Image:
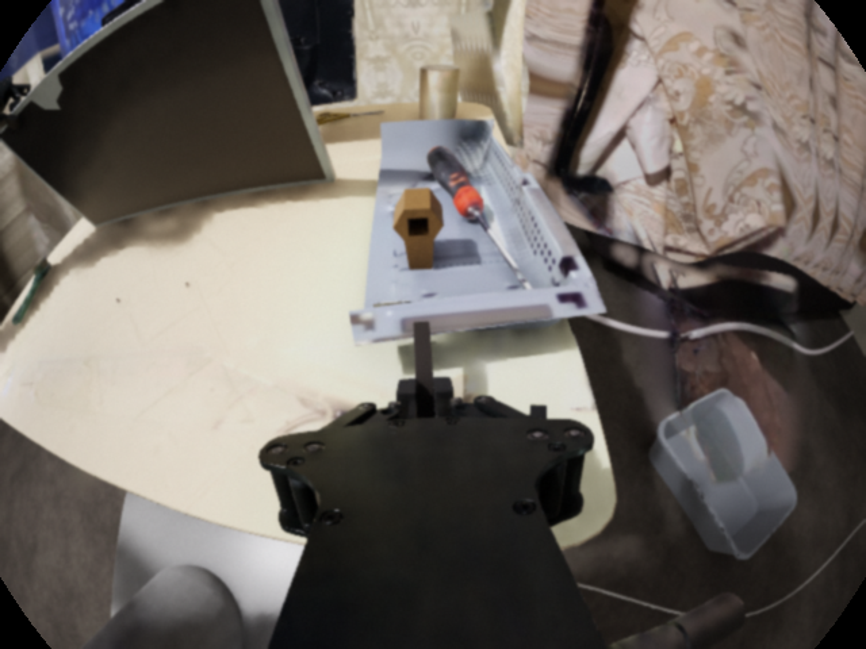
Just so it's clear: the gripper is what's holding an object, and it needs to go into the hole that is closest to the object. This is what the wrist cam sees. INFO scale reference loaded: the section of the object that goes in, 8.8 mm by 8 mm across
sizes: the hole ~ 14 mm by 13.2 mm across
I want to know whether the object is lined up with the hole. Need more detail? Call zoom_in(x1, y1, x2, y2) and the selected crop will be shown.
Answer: zoom_in(310, 190, 550, 430)
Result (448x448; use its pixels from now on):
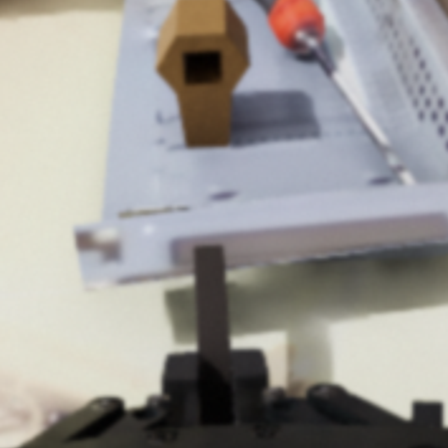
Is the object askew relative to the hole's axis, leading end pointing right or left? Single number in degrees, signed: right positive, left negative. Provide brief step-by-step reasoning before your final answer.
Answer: Leading end at [209, 253]
30 mm back along its center line: [213, 361]
If it were straight, that would be at [210, 353]
The difference has a component of 2.9 px right
At about 4.22 px/mm, that's 2.9 / 4.22 = 0.7 mm
Its back end leans asin(0.7 / 30) = 1° that way, so its leading end points left
Answer: -1
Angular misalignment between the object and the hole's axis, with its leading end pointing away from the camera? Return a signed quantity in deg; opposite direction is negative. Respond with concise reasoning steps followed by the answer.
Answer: Leading end at [209, 253]
30 mm back along its center line: [213, 361]
If it were straight, that would be at [210, 353]
The difference has a component of 9.9 px away from the camera
At about 2.07 px/mm, that's 9.9 / 2.07 = 4.8 mm
Its back end leans asin(4.8 / 30) = 9° that way, so its leading end points towards the camera
Answer: -9
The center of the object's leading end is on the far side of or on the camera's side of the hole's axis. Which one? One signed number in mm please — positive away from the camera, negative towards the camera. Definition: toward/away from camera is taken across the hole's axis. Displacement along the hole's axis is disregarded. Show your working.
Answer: Leading end at [209, 253], hole at [202, 68]
Gap along the axis ≈ 81.0 mm
Pushed straight in, it lands at [207, 72]
Its miss has a component of 4.1 px away from the camera
Scale that way ≈ 2.32 px/mm
Offset = 4.1 / 2.32 = 1.8 mm
Answer: 1.8
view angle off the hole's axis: 35°
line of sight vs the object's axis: 60°
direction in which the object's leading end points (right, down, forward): [-0.05, -0.87, 0.50]
